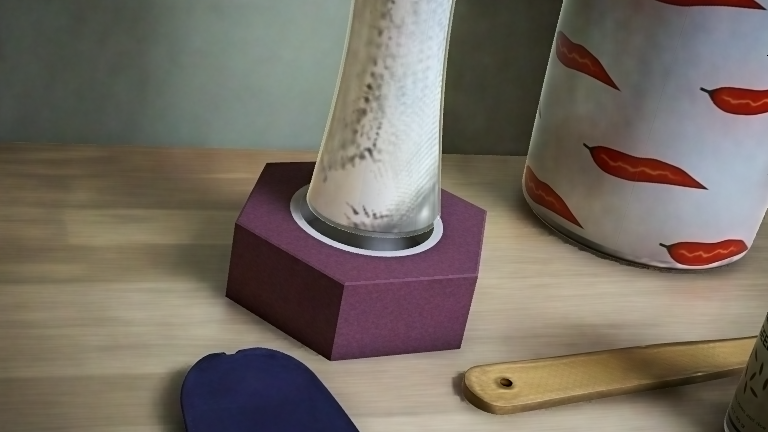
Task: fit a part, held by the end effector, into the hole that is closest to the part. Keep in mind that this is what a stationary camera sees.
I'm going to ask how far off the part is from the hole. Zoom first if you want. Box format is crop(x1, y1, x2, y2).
crop(180, 0, 600, 420)
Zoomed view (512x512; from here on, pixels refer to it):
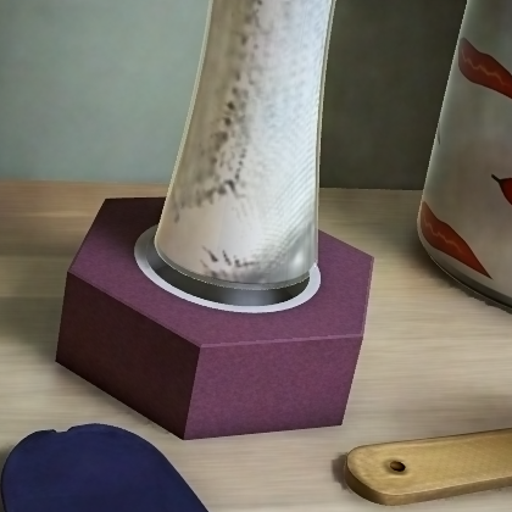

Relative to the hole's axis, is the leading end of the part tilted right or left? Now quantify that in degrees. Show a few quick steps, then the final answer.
Leading end at [235, 253]
50 mm back along its center line: [253, 128]
If it were straight, that would be at [259, 132]
The difference has a component of 5.8 px left
At about 2.78 px/mm, that's 5.8 / 2.78 = 2.1 mm
Its upper end leans asin(2.1 / 50) = 2° that way, so its leading end points right
=> 2° right

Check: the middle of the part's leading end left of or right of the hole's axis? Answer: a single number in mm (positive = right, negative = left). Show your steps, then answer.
Leading end at [235, 253], hole at [227, 262]
Gap along the axis ≈ 3.9 mm
Pushed straight in, it lands at [234, 262]
Its miss has a component of 5.8 px right
Scale that way ≈ 2.66 px/mm
Offset = 5.8 / 2.66 = 2.2 mm
=> 2.2

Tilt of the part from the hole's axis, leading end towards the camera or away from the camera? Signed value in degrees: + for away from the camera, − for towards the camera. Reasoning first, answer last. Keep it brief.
Leading end at [235, 253]
50 mm back along its center line: [253, 128]
If it were straight, that would be at [259, 132]
The difference has a component of 2.7 px away from the camera
At about 1.1 px/mm, that's 2.7 / 1.1 = 2.5 mm
Its upper end leans asin(2.5 / 50) = 3° that way, so its leading end points towards the camera
=> -3

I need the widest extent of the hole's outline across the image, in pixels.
166

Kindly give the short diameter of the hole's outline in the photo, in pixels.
79

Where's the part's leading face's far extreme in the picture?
[242, 220]

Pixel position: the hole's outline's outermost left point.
[145, 246]

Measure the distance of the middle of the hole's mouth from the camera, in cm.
56.8 cm

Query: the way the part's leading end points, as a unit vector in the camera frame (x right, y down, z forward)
[-0.13, 0.89, 0.43]
